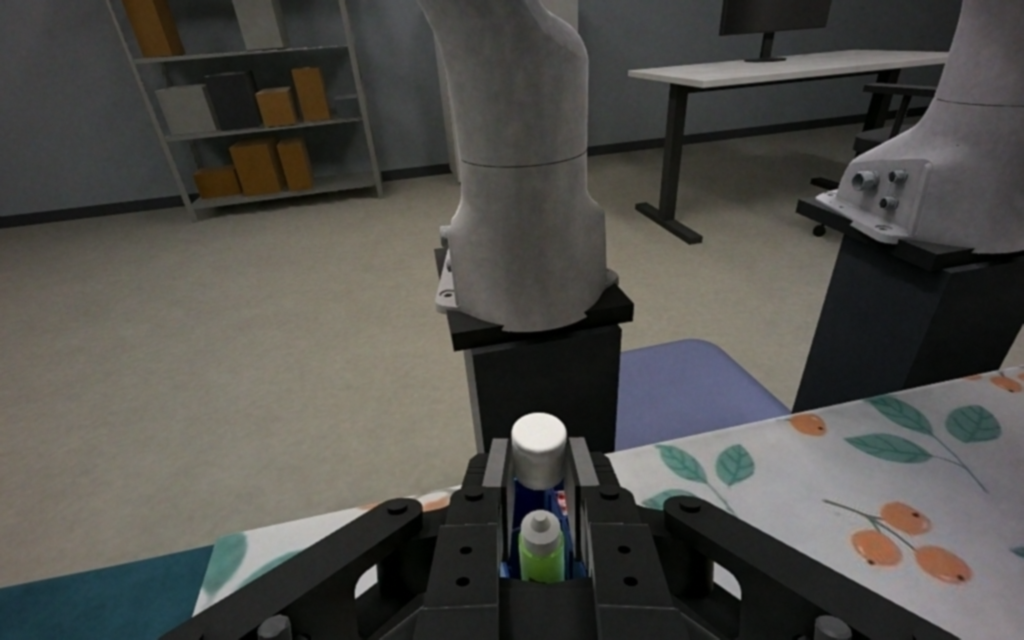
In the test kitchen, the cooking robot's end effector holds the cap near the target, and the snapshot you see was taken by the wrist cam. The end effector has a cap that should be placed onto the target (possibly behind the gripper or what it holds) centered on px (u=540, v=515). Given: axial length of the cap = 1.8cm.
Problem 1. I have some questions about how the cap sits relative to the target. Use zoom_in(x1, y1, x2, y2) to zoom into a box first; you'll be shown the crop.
zoom_in(460, 410, 610, 560)
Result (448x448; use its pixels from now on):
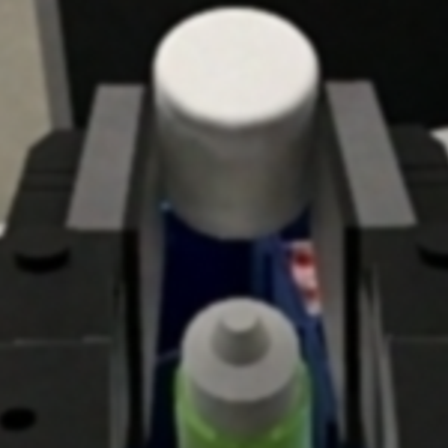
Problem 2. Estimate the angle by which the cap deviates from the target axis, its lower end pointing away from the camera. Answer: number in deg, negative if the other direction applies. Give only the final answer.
1
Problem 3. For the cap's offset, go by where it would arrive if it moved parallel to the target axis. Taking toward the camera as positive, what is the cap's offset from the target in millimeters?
3.7 mm
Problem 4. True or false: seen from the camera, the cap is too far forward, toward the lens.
True
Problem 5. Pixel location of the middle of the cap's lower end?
(236, 177)
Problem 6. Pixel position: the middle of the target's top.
(239, 316)
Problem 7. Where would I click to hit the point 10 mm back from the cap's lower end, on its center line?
(236, 115)
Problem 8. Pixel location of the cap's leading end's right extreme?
(314, 176)
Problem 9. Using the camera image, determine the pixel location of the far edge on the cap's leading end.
(233, 119)
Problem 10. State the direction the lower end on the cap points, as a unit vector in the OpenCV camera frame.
[0.04, 0.85, 0.52]
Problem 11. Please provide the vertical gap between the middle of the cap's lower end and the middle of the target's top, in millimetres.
29.0 mm
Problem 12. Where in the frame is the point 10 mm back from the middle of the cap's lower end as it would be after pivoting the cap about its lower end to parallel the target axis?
(233, 114)
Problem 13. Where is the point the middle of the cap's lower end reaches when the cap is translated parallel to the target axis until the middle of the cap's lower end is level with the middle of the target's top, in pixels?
(244, 340)
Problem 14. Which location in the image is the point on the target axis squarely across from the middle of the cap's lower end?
(231, 153)
